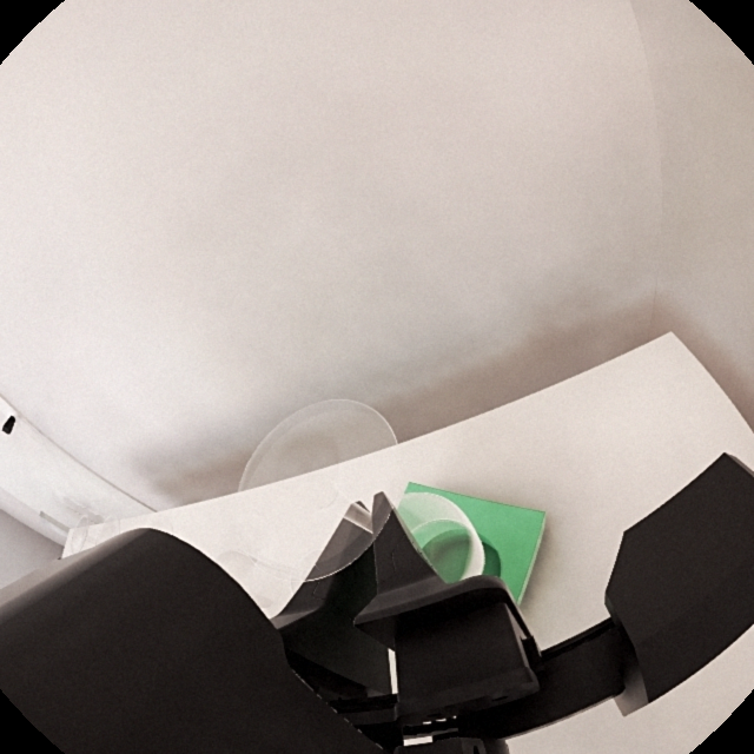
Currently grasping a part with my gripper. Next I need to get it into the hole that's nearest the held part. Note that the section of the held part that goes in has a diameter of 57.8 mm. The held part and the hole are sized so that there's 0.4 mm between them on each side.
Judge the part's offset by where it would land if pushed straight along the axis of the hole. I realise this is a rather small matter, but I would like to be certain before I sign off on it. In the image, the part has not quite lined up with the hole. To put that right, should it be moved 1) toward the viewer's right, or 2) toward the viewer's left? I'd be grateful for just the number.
1
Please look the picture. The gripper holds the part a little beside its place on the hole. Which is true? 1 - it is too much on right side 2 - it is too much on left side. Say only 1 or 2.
2
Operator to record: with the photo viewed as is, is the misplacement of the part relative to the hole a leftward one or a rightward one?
Leftward
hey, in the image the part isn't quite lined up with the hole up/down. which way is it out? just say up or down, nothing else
up
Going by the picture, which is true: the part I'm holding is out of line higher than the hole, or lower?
higher
